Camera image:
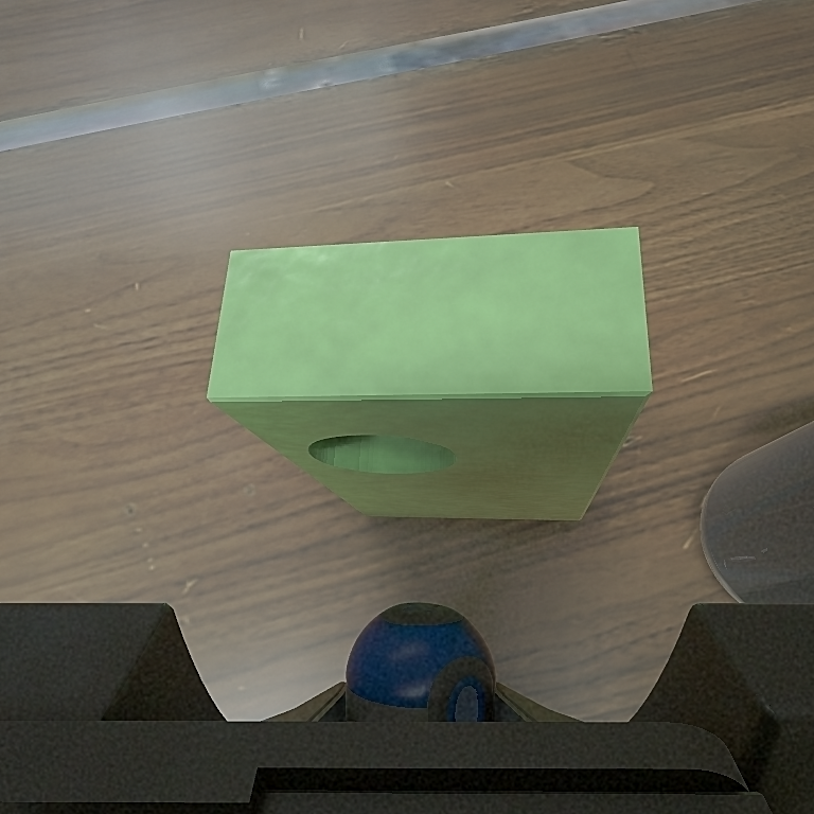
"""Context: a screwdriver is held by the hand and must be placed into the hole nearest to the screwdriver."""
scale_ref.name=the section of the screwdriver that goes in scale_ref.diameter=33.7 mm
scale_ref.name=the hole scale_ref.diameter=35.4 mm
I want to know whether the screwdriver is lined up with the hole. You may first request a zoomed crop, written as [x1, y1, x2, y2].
[240, 390, 640, 790]
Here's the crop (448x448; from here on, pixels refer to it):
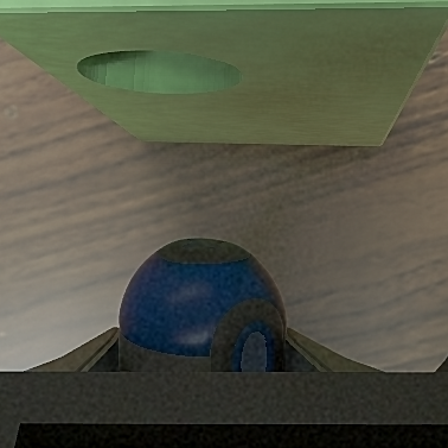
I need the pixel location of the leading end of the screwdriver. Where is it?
(204, 242)
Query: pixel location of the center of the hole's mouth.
(159, 74)
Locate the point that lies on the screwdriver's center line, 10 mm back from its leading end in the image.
(203, 293)
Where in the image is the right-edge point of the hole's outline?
(243, 78)
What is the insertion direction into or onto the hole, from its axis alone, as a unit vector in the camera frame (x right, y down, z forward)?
[0.05, -0.94, 0.33]
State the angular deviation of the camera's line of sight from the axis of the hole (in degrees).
75°
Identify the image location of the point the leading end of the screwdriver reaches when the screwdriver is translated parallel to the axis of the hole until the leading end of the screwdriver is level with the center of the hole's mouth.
(210, 81)
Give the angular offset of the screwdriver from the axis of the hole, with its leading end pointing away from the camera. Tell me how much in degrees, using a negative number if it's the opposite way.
-14
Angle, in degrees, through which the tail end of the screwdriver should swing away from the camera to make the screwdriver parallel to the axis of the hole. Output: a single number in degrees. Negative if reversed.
-14
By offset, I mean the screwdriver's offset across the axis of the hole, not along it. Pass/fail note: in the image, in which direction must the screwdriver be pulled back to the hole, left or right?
Left
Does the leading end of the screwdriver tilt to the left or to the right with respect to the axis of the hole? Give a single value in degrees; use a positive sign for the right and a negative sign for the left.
-1
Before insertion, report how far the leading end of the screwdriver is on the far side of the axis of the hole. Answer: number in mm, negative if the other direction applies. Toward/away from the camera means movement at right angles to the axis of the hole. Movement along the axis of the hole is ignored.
+3.7
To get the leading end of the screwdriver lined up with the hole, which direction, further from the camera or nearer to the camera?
nearer
